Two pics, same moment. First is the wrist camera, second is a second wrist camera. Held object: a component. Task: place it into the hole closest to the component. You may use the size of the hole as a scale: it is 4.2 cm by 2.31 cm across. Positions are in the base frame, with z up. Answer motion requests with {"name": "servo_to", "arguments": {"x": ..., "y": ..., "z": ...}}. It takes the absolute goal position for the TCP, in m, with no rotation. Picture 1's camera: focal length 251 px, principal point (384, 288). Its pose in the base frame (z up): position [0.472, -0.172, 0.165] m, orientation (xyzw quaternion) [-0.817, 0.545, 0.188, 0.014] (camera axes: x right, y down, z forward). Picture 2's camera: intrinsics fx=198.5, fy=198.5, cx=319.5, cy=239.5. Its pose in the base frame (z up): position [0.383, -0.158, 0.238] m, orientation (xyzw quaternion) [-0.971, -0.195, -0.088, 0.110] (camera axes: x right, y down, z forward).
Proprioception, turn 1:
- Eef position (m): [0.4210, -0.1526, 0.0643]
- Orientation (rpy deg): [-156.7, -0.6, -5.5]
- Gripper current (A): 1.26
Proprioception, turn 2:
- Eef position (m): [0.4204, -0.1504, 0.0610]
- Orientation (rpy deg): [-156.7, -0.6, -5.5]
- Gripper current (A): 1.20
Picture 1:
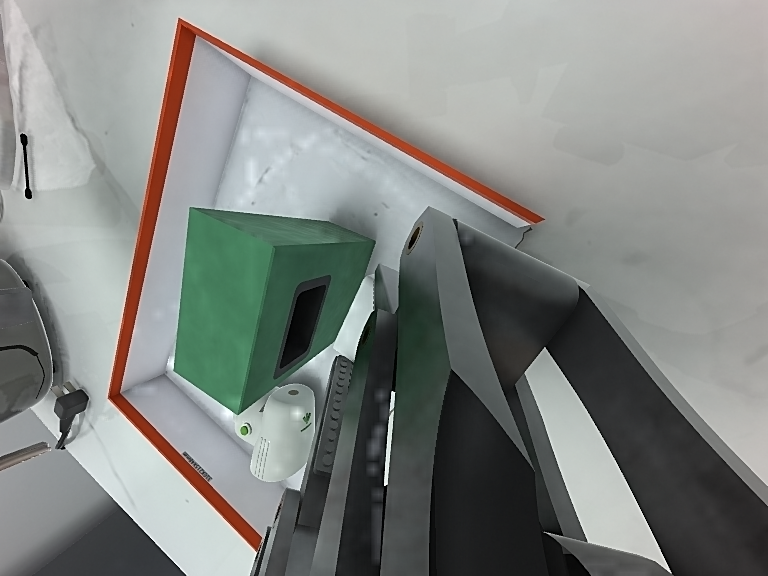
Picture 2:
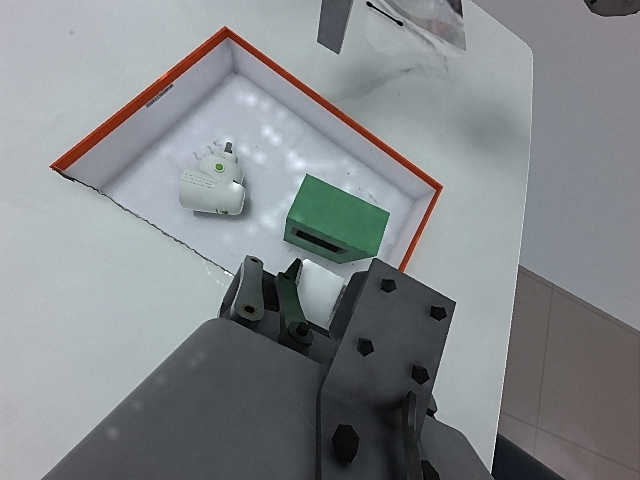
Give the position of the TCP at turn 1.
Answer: [0.4210, -0.1526, 0.0643]
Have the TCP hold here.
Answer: {"name": "servo_to", "arguments": {"x": 0.4204, "y": -0.1504, "z": 0.0610}}
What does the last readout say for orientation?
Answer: [-156.7, -0.6, -5.5]
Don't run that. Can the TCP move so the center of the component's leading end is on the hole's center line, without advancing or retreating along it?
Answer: {"name": "servo_to", "arguments": {"x": 0.4042, "y": -0.1504, "z": 0.0718}}
